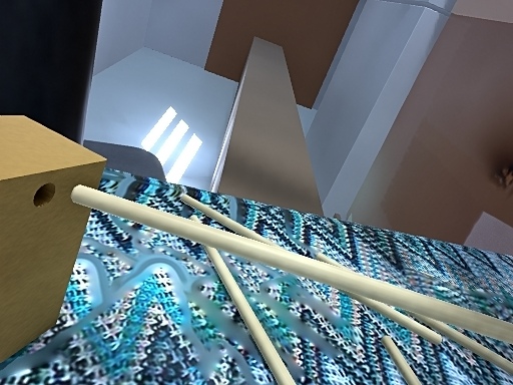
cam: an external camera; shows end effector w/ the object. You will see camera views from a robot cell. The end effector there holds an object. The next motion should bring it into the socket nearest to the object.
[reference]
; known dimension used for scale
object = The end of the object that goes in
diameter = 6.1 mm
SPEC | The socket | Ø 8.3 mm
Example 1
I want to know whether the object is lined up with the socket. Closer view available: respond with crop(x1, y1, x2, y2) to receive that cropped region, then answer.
crop(0, 110, 190, 300)
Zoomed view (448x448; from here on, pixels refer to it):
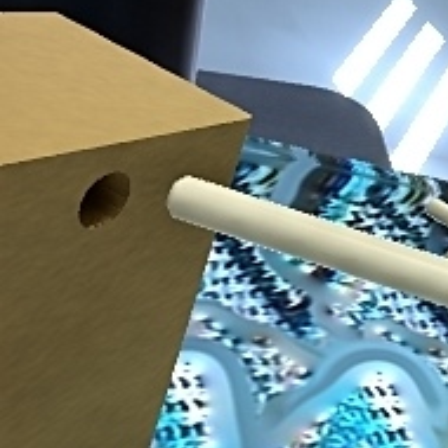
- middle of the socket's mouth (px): (105, 200)
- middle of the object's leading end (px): (174, 194)
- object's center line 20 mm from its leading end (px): (318, 241)
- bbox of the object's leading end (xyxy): [162, 173, 185, 215]
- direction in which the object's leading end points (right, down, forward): [-0.94, -0.32, -0.08]
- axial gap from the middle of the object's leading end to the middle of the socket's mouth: 6.5 mm
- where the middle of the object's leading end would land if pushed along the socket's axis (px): (135, 173)
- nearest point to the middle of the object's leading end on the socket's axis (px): (144, 222)
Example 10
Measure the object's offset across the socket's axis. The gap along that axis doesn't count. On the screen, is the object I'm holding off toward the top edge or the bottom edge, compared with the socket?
top
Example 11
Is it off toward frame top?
Yes
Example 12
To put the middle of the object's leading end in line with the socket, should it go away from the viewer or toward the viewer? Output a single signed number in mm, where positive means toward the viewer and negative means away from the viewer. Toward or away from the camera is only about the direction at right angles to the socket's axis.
2.0
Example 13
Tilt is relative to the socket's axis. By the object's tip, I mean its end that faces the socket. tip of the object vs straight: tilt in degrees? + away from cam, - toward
-11°
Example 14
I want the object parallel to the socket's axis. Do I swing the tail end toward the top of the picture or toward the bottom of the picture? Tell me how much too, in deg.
11° down
